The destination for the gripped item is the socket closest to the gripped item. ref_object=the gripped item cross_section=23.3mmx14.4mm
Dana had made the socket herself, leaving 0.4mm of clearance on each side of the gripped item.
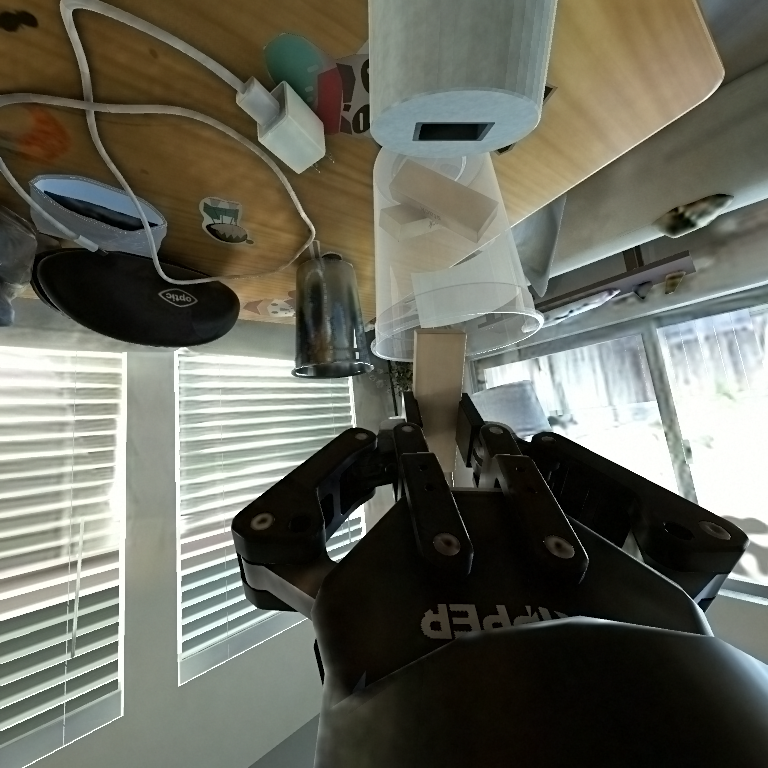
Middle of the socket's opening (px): (451, 132)
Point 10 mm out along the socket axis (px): (449, 163)
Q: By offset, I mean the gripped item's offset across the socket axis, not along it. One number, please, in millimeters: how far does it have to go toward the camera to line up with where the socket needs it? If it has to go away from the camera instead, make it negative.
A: +4.2 mm
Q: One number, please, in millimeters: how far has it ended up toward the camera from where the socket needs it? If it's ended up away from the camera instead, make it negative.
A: -4.2 mm
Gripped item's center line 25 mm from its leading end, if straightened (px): (436, 379)
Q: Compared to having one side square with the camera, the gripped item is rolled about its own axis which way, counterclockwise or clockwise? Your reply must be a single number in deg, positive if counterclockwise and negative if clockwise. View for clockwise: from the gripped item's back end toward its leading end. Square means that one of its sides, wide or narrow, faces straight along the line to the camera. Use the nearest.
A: -10
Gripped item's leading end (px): (439, 331)
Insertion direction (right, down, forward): [0.00, -0.94, -0.35]
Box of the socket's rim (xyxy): [417, 123, 488, 139]
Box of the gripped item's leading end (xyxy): [414, 328, 467, 333]
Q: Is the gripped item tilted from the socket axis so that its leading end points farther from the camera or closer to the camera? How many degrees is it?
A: 2° farther
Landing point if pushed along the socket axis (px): (452, 136)
